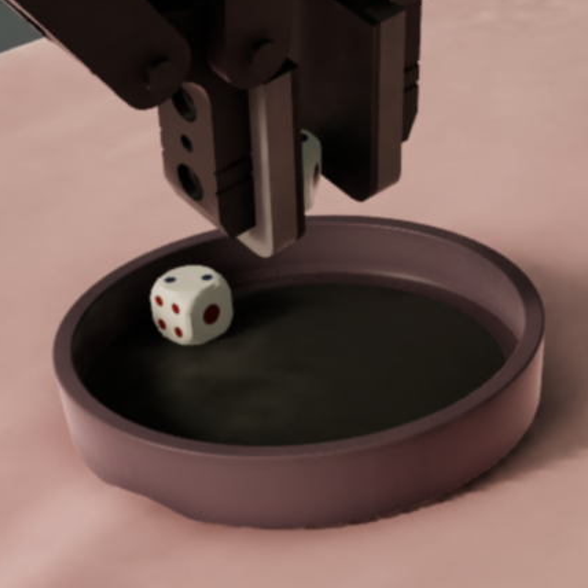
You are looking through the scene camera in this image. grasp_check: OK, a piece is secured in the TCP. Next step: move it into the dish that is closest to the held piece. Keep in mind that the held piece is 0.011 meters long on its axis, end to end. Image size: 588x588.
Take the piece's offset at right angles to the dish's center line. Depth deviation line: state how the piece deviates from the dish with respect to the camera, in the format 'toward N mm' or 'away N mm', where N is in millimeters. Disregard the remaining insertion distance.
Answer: away 0.8 mm
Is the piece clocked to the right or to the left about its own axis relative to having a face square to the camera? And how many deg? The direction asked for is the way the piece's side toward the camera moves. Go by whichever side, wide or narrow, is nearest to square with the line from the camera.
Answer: left, 13.2°
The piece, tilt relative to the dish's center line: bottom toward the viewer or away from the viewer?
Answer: away
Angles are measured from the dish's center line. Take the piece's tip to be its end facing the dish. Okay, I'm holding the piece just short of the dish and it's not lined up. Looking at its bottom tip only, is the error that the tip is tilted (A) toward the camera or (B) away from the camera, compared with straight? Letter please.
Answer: B
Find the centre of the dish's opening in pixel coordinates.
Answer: (298, 324)
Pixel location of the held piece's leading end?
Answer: (284, 195)
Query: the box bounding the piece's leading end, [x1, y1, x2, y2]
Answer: [244, 170, 322, 221]
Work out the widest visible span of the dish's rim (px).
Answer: 451 px
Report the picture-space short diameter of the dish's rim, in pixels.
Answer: 219 px
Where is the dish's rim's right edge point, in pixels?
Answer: (523, 303)
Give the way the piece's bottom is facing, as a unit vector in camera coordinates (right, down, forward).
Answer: [-0.01, 0.71, 0.70]
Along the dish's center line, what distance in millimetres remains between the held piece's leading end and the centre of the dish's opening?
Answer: 23.8 mm
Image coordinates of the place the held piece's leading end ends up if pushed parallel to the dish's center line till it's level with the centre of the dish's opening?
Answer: (296, 322)
